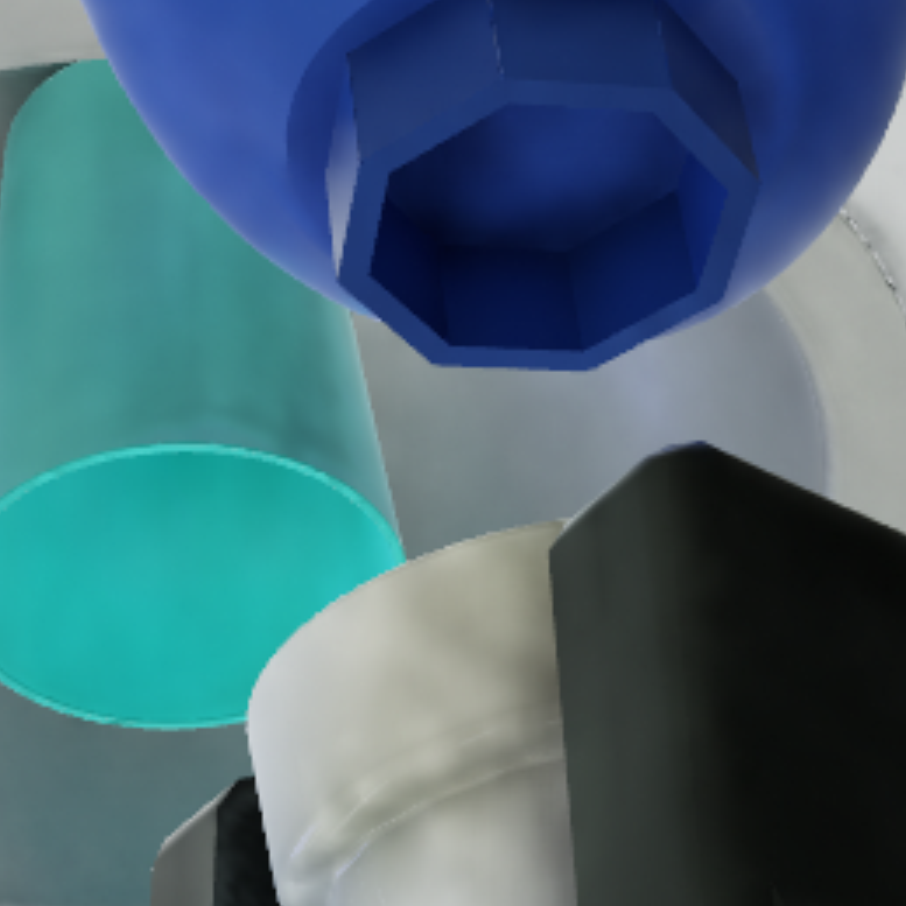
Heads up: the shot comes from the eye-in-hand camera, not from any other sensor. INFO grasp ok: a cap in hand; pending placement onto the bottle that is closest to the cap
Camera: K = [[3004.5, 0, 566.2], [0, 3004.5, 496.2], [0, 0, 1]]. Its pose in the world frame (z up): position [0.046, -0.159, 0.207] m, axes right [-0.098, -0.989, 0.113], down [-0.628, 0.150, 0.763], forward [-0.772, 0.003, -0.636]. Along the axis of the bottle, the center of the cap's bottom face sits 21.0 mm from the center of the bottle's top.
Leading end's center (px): (537, 664)
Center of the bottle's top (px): (547, 234)
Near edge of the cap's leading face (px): (518, 519)
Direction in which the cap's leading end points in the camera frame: [-0.22, -0.84, 0.50]
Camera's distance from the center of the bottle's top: 13.6 cm
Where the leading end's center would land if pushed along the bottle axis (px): (488, 301)
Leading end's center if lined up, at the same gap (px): (603, 599)
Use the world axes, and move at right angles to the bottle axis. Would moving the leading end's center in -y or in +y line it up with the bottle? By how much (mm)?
3.1 mm -y
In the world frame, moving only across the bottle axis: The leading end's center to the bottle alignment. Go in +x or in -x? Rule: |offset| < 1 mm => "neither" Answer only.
+x
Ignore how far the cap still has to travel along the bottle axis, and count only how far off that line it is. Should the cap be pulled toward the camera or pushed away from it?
pulled
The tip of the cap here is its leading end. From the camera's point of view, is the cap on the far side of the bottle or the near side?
The far side
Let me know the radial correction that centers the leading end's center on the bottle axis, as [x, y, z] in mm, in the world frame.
[3.8, -3.1, 0.0]
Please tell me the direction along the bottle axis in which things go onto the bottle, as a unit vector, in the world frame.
[0.00, 0.00, -1.00]
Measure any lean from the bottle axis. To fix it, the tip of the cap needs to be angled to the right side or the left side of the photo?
It needs to be angled to the right side.
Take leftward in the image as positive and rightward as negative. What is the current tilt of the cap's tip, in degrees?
5°
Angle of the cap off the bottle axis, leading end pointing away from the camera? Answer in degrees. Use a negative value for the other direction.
-10
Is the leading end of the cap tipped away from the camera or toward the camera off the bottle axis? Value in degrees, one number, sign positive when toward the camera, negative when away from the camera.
10
